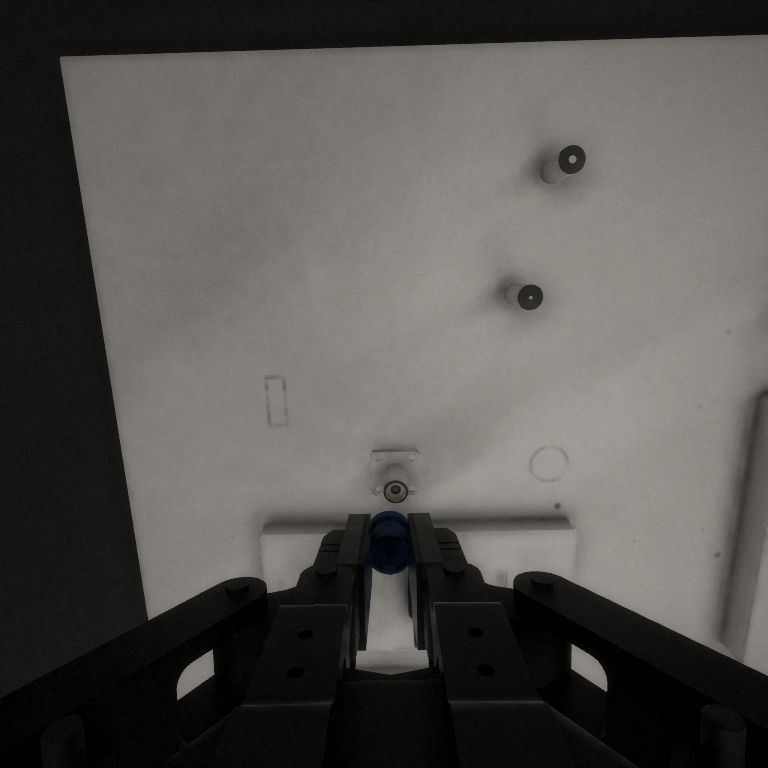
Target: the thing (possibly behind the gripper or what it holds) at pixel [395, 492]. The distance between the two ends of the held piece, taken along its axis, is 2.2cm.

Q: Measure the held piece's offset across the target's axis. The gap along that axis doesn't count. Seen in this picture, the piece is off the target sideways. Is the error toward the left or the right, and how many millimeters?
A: Toward the left, 2.4 mm

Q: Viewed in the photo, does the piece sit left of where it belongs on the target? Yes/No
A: Yes

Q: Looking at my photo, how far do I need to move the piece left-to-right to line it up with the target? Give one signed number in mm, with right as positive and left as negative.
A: +2.4 mm

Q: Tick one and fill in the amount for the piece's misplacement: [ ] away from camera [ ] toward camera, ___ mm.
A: Away from camera, 9.8 mm

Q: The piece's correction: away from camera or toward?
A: Toward the camera.
